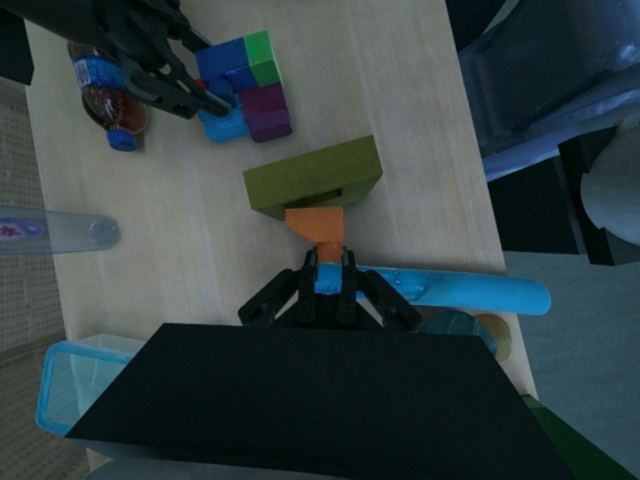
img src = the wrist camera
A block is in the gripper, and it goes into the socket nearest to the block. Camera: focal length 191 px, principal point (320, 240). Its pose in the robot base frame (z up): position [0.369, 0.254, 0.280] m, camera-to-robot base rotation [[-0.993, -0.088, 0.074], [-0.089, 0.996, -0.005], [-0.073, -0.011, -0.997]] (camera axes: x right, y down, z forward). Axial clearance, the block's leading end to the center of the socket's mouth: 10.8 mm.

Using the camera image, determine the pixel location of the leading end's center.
(315, 211)
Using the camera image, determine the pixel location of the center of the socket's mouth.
(312, 200)
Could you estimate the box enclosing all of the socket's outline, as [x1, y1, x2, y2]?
[279, 187, 342, 210]
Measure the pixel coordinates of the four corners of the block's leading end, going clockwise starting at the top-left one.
(285, 208), (342, 205), (341, 214), (291, 216)
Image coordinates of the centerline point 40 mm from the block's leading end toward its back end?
(316, 246)
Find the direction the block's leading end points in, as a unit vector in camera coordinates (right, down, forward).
[-0.03, -0.99, 0.15]
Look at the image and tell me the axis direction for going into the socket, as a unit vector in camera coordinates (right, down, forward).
[-0.24, -0.97, 0.03]
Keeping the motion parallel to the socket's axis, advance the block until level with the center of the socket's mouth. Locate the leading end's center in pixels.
(312, 202)
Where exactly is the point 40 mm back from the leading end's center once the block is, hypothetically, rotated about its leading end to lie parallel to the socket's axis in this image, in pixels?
(323, 245)
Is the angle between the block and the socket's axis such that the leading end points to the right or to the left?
right
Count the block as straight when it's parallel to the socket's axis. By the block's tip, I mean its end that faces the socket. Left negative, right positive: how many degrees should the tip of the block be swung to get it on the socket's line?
-12°
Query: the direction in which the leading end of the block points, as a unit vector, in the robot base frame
[0.13, -0.98, -0.14]
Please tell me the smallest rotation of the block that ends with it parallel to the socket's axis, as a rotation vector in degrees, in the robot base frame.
[-8, -3, 12]
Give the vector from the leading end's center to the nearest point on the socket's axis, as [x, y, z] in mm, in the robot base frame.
[-1.2, -0.4, 10.5]
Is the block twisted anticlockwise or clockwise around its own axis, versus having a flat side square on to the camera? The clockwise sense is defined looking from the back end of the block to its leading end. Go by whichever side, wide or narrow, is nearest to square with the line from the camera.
anticlockwise
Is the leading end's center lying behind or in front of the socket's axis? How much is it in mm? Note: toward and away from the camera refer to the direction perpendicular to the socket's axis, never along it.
Can't tell exactly from this view: somewhere between 3.0 mm behind and 22.0 mm behind. I'd look again from closer, or from another side.
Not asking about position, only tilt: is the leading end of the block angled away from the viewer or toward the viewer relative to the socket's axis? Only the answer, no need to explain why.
away
